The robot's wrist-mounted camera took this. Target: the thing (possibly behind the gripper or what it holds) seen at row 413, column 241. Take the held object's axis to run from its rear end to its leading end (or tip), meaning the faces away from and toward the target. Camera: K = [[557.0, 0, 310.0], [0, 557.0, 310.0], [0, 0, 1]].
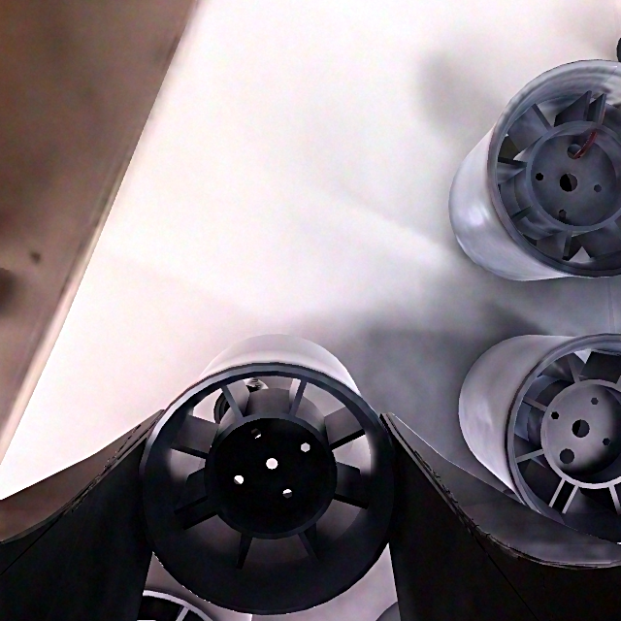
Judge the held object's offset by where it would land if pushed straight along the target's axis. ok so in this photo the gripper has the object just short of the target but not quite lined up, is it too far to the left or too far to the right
too far to the right

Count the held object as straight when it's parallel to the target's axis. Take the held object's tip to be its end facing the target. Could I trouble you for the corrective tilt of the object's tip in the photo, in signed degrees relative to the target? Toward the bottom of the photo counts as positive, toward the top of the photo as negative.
+7°
